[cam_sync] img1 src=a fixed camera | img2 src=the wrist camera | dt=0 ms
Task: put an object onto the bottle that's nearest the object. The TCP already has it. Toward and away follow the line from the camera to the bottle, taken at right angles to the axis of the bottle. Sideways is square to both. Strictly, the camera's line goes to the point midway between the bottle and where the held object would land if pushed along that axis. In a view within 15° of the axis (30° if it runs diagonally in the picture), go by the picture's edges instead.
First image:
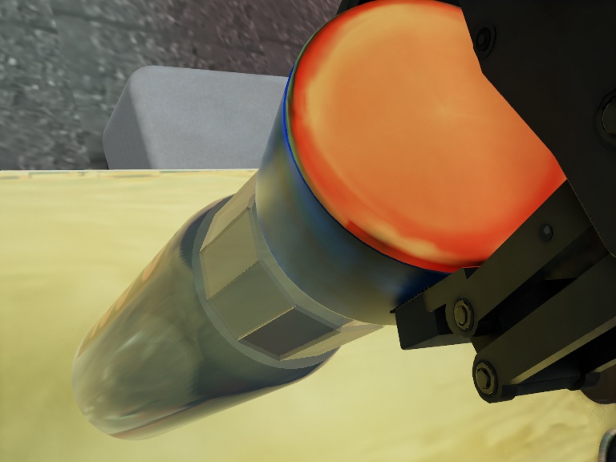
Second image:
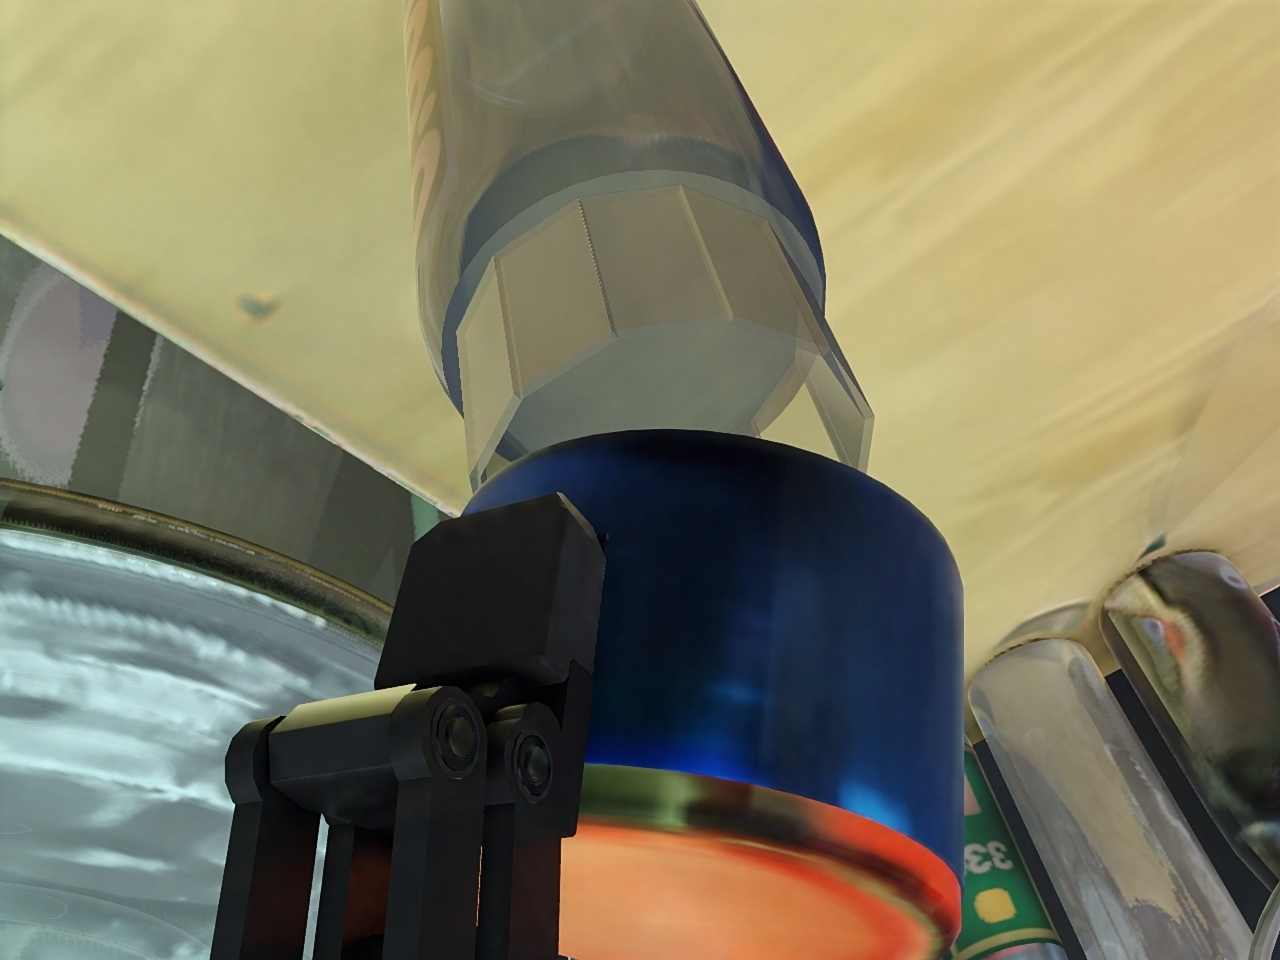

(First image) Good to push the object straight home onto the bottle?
No. Swing the object's tail end 10 deg toward the bottom of the picture and 18 deg to the far side, pivoting on its leading end. Then slide it straight on.
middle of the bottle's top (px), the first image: (338, 234)
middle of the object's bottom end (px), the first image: (376, 205)
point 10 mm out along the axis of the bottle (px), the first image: (359, 219)
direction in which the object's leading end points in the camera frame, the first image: [-0.21, 0.39, 0.90]
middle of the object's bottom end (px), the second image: (702, 582)
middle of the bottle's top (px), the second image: (677, 484)
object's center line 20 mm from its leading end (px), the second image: (684, 731)
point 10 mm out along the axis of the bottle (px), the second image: (692, 537)
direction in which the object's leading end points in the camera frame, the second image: [0.14, -0.81, 0.57]
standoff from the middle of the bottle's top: 17.9 mm
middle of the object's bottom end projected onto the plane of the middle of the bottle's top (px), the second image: (674, 484)
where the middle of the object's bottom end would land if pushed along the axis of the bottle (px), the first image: (337, 233)
